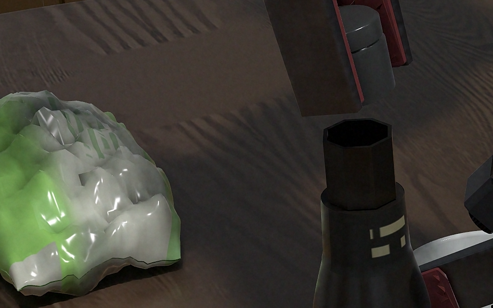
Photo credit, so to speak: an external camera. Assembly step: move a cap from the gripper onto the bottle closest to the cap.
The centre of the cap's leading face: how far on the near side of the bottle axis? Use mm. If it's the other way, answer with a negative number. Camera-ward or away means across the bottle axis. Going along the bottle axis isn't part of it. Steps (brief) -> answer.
Lower end at [350, 92], bottle at [357, 133]
Gap along the axis ≈ 18.2 mm
Pushed straight on, it lands at [354, 140]
Its miss has a component of 7.3 px to the near side
Scale that way ≈ 1.22 px/mm
Offset = 7.3 / 1.22 = 6.0 mm
=> 6.0
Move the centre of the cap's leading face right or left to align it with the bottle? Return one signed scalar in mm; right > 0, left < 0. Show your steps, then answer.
Lower end at [350, 92], bottle at [357, 133]
Gap along the axis ≈ 18.2 mm
Pushed straight on, it lands at [354, 140]
Its miss has a component of 3.1 px left
Scale that way ≈ 2.88 px/mm
Offset = 3.1 / 2.88 = 1.1 mm
=> 1.1
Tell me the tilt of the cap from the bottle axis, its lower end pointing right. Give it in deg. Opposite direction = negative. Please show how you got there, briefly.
Lower end at [350, 92]
10 mm back along its center line: [344, 66]
If it were straight, that would be at [348, 66]
The difference has a component of 3.7 px left
At about 2.94 px/mm, that's 3.7 / 2.94 = 1.3 mm
Its upper end leans asin(1.3 / 10) = 7° that way, so its lower end points right
=> 7
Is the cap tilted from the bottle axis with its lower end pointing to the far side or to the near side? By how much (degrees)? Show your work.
Lower end at [350, 92]
10 mm back along its center line: [344, 66]
If it were straight, that would be at [348, 66]
The difference has a component of 0.7 px to the far side
At about 1.15 px/mm, that's 0.7 / 1.15 = 0.6 mm
Its upper end leans asin(0.6 / 10) = 3° that way, so its lower end points to the near side
=> near side, 3°
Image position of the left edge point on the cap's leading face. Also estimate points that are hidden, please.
[306, 101]
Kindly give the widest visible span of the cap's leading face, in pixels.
91 px
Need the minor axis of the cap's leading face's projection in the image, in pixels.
31 px
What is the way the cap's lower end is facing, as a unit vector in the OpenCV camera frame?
[0.22, 0.90, 0.36]
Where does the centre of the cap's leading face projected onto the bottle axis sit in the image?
[353, 85]
